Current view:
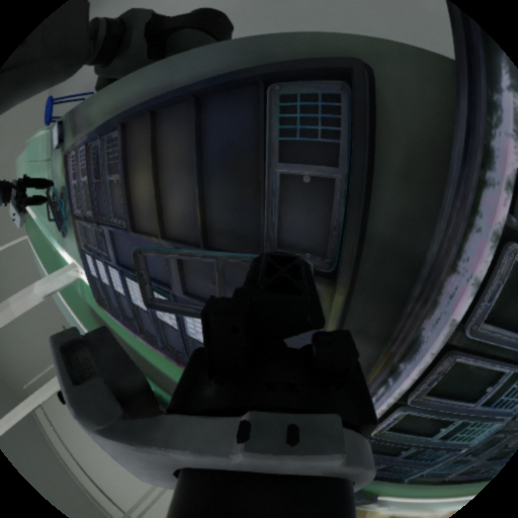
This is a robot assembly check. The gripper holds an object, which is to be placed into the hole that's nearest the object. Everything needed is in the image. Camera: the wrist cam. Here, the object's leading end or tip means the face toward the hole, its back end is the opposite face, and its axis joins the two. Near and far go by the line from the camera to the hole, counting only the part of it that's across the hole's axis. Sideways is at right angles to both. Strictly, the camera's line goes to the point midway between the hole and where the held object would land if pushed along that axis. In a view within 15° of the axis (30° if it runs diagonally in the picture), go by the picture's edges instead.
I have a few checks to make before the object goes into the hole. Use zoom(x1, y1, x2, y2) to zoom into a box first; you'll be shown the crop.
zoom(50, 110, 370, 430)
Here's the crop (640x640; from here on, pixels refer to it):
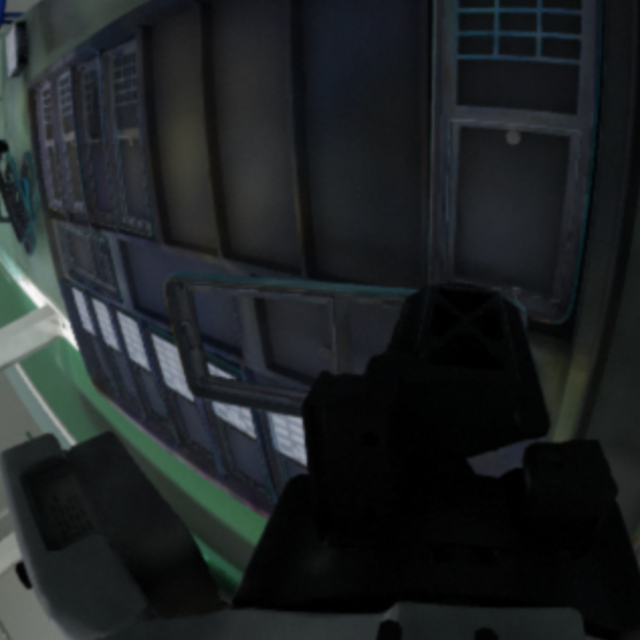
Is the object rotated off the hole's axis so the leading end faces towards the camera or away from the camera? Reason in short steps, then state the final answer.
Leading end at (332, 351)
10 mm back along its center line: (323, 366)
If it were straight, that would be at (315, 365)
The difference has a component of 4.1 px towards the camera
At about 1.82 px/mm, that's 4.1 / 1.82 = 2.3 mm
Its back end leans asin(2.3 / 10) = 13° that way, so its leading end points away from the camera
=> Away
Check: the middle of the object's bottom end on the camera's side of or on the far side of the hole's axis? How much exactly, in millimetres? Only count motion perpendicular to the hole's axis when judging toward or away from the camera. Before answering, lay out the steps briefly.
Leading end at (332, 351), hole at (361, 358)
Gap along the axis ≈ 37.1 mm
Pushed straight in, it lands at (384, 310)
Its miss has a component of 48.8 px towards the camera
Scale that way ≈ 1.64 px/mm
Offset = 48.8 / 1.64 = 29.8 mm
=> 29.8 mm to the camera's side
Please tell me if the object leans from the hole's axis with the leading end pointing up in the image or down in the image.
Up
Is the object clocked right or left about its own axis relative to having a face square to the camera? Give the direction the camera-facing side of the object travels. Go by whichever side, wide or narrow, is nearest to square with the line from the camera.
Left
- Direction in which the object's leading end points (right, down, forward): [0.14, -0.42, 0.90]
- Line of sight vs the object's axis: 37 degrees
